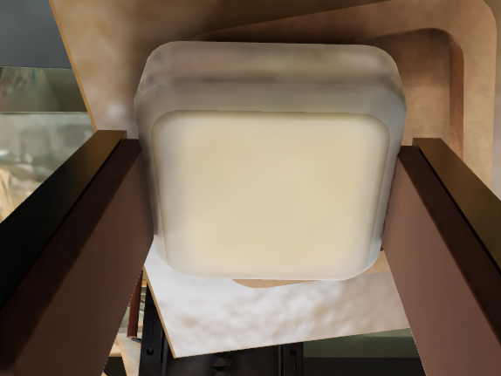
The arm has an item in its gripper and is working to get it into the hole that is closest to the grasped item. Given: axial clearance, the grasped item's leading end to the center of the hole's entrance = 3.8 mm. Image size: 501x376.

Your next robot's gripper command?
Swing the item's tail end 2° to the right and 9° nearer to the camera, pivoting on its leading end. Twist it 11° anticlockwise, as seen from its tail end. Move the item 10.8 mm to the right and 6.0 mm further from the camera. Then guide it straight in.
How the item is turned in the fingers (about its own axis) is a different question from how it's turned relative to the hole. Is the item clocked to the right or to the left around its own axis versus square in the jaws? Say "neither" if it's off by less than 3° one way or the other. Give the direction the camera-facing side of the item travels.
neither
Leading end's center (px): (269, 146)
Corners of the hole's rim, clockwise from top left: (200, 64), (464, 21), (462, 240), (248, 269)
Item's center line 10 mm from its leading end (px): (269, 190)
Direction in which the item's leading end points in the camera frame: [0.00, -0.66, 0.75]
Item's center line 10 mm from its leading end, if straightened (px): (270, 180)
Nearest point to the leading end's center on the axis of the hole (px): (346, 172)
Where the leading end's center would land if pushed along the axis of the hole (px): (269, 135)
